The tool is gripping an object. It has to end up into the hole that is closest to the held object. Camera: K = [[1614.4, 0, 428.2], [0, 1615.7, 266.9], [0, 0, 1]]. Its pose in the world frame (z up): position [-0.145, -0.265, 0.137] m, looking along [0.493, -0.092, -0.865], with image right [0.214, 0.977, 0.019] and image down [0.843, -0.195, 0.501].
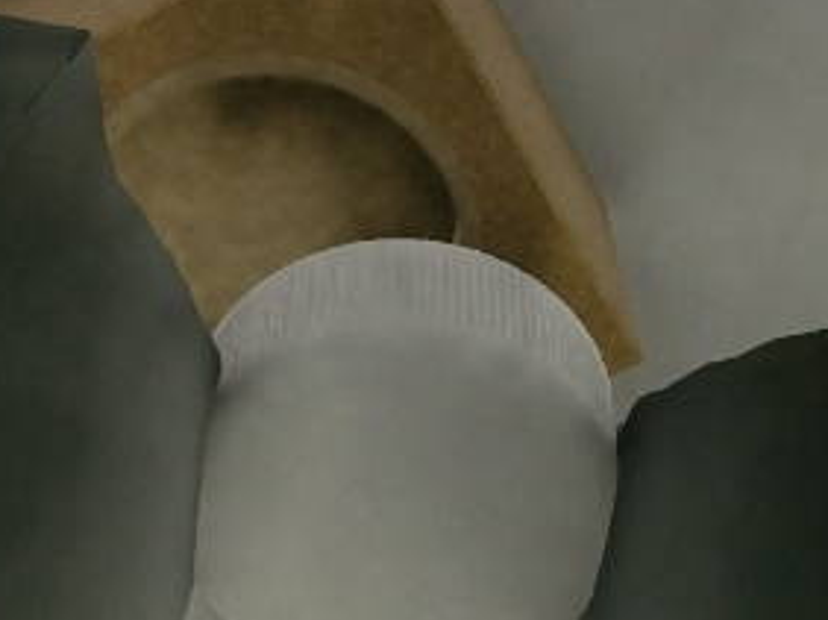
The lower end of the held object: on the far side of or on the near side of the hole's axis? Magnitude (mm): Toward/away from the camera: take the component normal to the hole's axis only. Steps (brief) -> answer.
Leading end at (401, 422), hole at (272, 248)
Gap along the axis ≈ 20.1 mm
Pushed straight in, it lands at (400, 271)
Its miss has a component of 14.5 px to the far side
Scale that way ≈ 11.22 px/mm
Offset = 14.5 / 11.22 = 1.3 mm
=> Far side, 1.3 mm

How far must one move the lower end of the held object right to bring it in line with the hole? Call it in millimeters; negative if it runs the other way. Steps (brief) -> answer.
Leading end at (401, 422), hole at (272, 248)
Gap along the axis ≈ 20.1 mm
Pushed straight in, it lands at (400, 271)
Its miss has a component of 129.3 px right
Scale that way ≈ 12.95 px/mm
Offset = 129.3 / 12.95 = 10.0 mm
=> -10.0

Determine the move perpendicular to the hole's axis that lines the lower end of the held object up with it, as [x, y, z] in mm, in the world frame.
[-4.2, -9.2, 0.0]

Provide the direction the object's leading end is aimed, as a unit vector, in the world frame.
[0.01, 0.02, -1.00]

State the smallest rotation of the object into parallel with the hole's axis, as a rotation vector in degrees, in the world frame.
[-1, 1, 0]

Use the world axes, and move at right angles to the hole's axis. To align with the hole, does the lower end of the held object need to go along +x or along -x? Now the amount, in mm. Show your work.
Move right ≈ -10.0 mm, along [0.29, 0.96, 0.00]
Move to the far side ≈ -1.3 mm, along [0.96, -0.29, 0.00]
x: -10.0 × 0.29 + -1.3 × 0.96 = -4.1 mm
=> -x, 4.1 mm
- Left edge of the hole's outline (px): (82, 237)
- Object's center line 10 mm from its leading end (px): (399, 516)
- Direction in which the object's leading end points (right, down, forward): [0.00, -0.50, 0.87]
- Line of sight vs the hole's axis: 30 deg
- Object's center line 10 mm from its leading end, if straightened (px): (402, 516)
